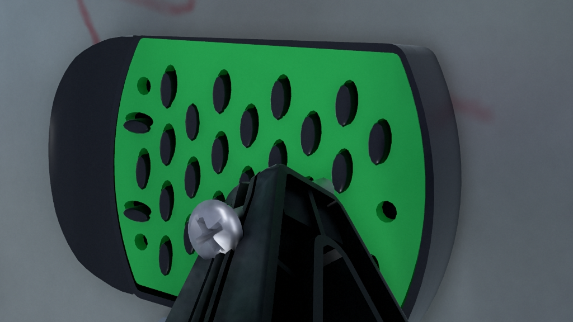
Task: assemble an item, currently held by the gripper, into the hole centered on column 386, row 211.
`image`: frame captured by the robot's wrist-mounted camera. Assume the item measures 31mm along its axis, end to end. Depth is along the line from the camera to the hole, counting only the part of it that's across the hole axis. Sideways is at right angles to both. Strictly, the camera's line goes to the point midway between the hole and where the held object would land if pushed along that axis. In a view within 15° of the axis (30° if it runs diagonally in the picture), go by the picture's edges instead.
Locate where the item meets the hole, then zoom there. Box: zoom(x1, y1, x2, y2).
zoom(140, 20, 410, 290)
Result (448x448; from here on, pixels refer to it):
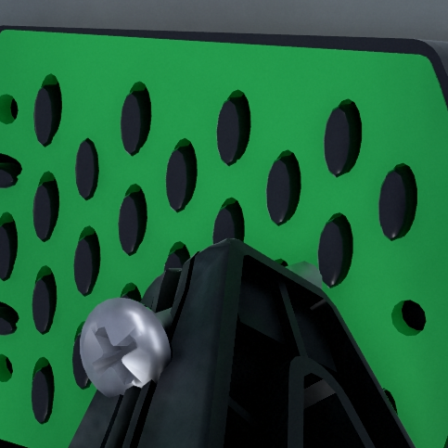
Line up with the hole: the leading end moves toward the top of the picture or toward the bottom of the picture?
Down
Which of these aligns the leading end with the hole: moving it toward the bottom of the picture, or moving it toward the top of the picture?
Down
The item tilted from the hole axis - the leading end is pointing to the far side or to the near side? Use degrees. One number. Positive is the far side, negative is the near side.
1
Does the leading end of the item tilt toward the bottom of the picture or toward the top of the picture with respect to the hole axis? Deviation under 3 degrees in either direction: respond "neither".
neither
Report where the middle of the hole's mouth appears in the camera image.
[408, 317]
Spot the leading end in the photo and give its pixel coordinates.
[304, 280]
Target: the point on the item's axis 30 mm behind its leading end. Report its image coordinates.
[121, 352]
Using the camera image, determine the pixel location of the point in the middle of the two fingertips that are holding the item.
[227, 309]
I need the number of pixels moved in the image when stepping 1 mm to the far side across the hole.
7.8
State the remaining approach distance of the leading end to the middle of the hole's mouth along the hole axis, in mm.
25.6 mm
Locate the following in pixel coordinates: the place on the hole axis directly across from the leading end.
[310, 368]
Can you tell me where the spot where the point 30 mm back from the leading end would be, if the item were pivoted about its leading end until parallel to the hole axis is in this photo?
[115, 347]
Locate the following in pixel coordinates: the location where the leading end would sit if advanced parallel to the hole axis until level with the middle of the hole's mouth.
[404, 245]
